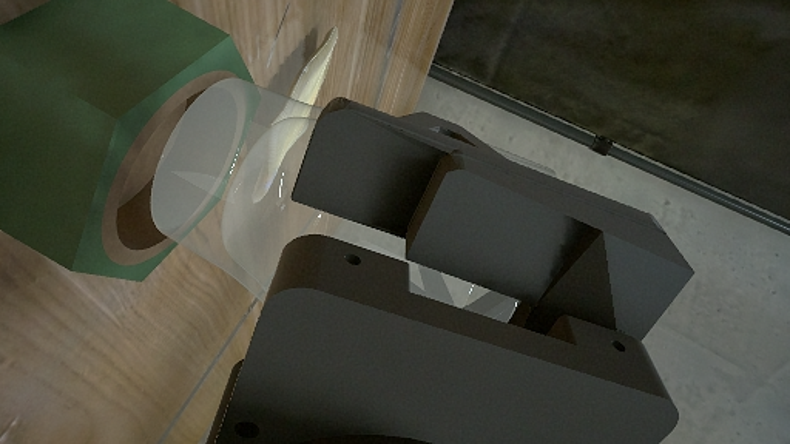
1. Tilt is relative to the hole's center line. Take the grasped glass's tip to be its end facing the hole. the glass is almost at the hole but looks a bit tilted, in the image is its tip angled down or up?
its tip is angled down.
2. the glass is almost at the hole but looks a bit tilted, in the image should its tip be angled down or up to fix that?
its tip should be angled up.
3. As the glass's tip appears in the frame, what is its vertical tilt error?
Tip tilted down
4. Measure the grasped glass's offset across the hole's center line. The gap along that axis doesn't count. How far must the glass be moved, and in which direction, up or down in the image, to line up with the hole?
7 mm down
